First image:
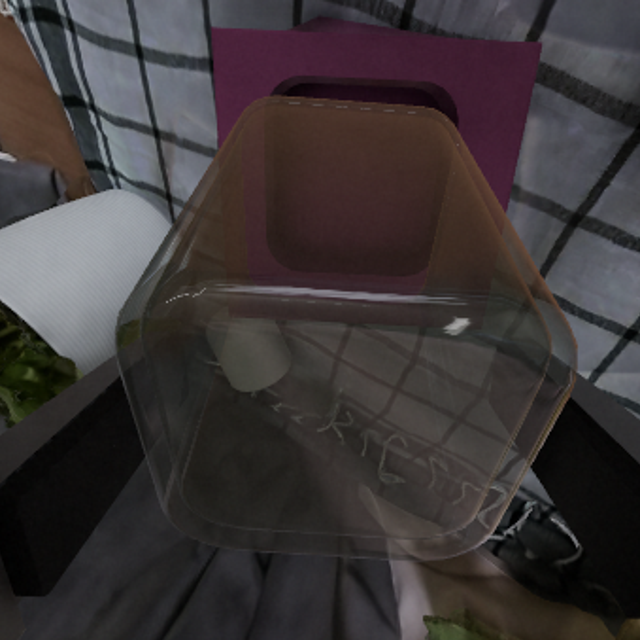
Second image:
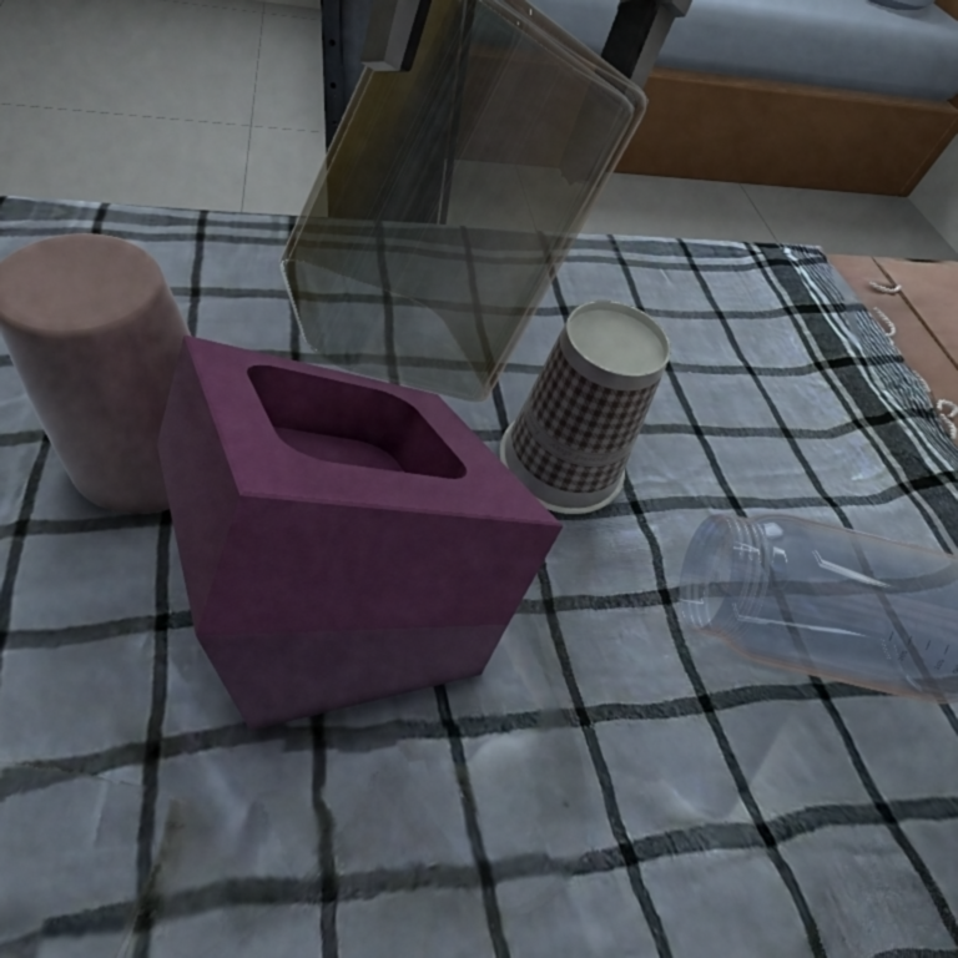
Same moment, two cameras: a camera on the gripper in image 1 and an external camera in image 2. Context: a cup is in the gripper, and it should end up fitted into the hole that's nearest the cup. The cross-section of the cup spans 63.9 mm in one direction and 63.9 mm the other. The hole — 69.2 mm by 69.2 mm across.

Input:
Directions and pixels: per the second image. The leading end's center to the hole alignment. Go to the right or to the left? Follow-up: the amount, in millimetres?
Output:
Right, 2.1 mm
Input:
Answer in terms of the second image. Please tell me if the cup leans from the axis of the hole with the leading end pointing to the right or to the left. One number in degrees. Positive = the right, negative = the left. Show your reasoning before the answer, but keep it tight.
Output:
Leading end at [385, 329]
50 mm back along its center line: [458, 181]
If it were straight, that would be at [444, 170]
The difference has a component of 16.4 px to the right
At about 3.58 px/mm, that's 16.4 / 3.58 = 4.6 mm
Its tail end leans asin(4.6 / 50) = 5° that way, so its leading end points to the left
So: -5
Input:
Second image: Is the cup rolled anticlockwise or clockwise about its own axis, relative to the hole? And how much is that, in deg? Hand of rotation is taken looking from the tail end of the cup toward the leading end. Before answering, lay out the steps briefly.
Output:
Across its leading end, its midline runs from [288, 299] to [465, 353]
Matched to the hole, that would run from [288, 301] to [465, 352]
So it's rolled about 1° clockwise
So: Clockwise, 1 degree
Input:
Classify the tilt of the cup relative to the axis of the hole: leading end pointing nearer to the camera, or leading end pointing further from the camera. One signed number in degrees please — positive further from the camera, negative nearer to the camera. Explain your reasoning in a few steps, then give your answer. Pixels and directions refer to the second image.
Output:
If it were straight, the cup would be seen about 77° from end-on
It's seen about 67° from end-on
Its tail end leans 77 - 67 = 10° nearer to the camera, so its leading end points further from the camera
So: 10
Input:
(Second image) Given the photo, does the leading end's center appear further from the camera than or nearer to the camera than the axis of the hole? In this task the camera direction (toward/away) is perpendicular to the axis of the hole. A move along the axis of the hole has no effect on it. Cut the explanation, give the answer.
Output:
Nearer
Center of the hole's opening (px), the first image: [356, 185]
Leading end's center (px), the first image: [341, 217]
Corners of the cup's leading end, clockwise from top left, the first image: [230, 91], [471, 109], [423, 310], [244, 298]
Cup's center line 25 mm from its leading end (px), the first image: [340, 253]
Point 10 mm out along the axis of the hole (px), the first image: [357, 188]
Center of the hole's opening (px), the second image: [358, 419]
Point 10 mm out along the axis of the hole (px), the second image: [367, 394]
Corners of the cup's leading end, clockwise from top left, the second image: [272, 249], [437, 307], [499, 410], [308, 362]
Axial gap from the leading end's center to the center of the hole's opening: 35.5 mm
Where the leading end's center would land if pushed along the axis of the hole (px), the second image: [349, 425]
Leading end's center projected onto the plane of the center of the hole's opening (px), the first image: [341, 200]
